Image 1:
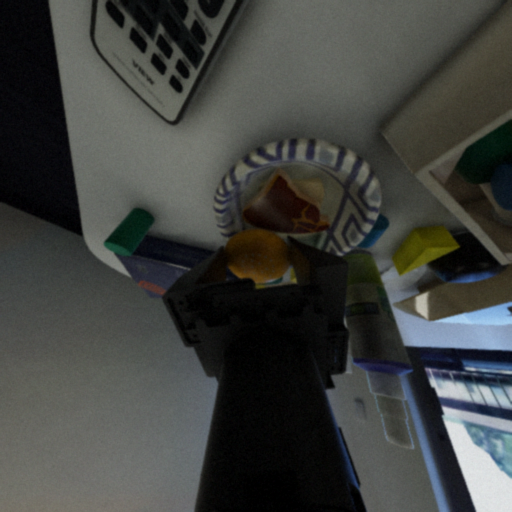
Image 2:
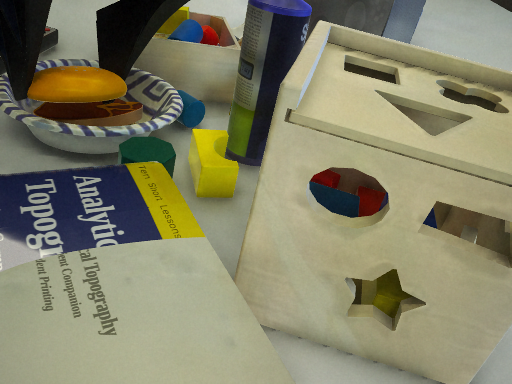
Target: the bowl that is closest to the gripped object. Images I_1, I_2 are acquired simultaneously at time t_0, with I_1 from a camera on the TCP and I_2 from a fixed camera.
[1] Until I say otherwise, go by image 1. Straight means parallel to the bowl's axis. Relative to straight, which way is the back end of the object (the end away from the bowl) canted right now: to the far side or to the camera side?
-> Camera side
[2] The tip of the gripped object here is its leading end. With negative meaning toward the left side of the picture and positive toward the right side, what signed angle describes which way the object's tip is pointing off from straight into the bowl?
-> -2°
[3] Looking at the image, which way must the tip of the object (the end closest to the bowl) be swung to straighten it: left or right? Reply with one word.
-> right
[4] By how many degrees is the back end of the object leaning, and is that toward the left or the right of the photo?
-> 2°, toward the right.
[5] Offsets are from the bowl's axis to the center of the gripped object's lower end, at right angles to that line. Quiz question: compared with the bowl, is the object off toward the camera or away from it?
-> Away from it
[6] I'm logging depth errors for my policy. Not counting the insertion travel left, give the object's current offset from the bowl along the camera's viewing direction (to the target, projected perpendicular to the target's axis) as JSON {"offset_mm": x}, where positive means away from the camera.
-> {"offset_mm": 32.1}
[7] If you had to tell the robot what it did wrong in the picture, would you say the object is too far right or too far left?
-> I'd say it's too far left.
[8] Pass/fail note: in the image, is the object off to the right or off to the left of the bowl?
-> Off to the left
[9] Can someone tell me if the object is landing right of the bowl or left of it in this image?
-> It's landing left of it.
